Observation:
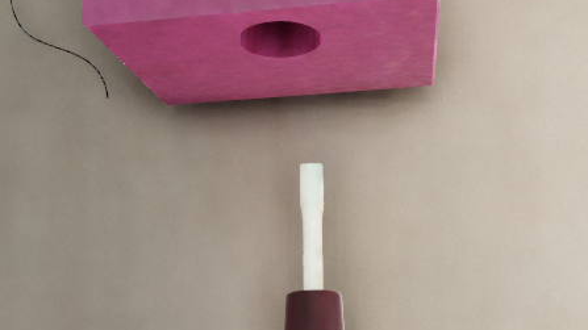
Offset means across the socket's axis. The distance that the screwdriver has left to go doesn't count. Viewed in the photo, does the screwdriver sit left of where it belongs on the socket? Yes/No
No
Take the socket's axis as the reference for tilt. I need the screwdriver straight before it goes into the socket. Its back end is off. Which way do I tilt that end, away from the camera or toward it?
Away from the camera.
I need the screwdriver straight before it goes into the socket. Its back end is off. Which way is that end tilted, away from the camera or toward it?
Toward the camera.
